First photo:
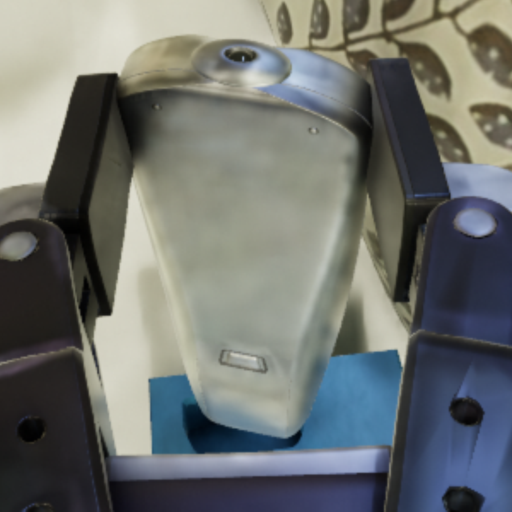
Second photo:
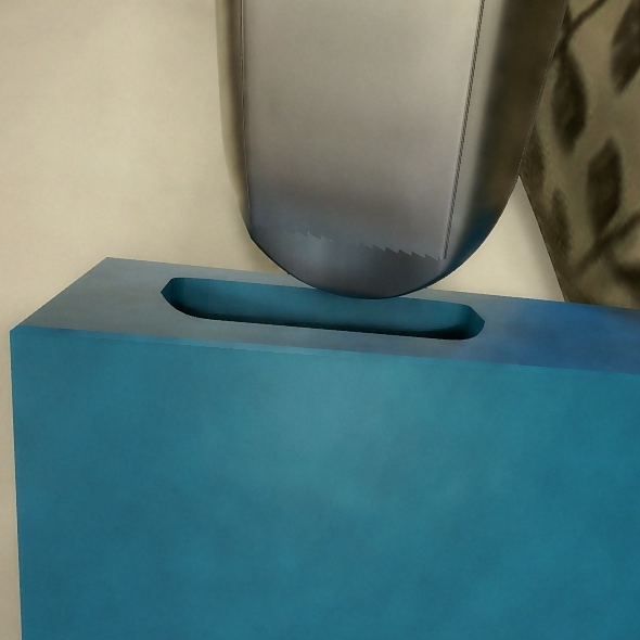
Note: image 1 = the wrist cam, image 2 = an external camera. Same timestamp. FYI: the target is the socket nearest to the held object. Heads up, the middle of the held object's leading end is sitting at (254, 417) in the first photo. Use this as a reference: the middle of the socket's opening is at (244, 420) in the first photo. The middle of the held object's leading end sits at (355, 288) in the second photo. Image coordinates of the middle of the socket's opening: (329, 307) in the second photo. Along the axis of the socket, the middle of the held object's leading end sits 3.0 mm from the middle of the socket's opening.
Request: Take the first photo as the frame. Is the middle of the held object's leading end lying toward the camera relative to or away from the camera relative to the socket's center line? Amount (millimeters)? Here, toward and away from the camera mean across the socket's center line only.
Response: Toward, 1 mm
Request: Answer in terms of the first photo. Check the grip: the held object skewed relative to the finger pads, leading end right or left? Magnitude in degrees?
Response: Left, 0.9°
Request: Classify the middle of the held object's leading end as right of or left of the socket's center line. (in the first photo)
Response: Right
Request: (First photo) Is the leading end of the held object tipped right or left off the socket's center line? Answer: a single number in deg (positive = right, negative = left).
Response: 0.3
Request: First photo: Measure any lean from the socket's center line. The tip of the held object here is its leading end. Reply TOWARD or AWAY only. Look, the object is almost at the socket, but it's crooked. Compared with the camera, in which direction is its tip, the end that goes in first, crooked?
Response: AWAY
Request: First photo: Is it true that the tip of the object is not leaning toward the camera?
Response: Yes
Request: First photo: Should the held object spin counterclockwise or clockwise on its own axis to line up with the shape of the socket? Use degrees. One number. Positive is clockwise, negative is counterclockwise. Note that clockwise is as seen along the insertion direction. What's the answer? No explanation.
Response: -19.6
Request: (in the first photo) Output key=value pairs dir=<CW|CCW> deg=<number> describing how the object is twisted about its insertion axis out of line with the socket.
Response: dir=CW deg=19.6
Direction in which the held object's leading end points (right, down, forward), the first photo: [0.04, 0.59, 0.81]
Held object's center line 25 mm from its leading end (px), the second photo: (375, 79)
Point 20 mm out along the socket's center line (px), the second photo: (344, 146)
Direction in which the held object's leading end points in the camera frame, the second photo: [-0.13, 0.91, 0.40]
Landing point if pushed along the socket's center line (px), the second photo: (353, 311)
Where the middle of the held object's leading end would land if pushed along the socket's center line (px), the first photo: (254, 421)
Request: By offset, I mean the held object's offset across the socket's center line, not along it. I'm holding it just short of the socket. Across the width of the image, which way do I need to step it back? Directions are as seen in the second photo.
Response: To the left.
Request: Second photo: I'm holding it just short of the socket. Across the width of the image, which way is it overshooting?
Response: To the right.
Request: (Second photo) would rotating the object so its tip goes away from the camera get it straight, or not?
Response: no
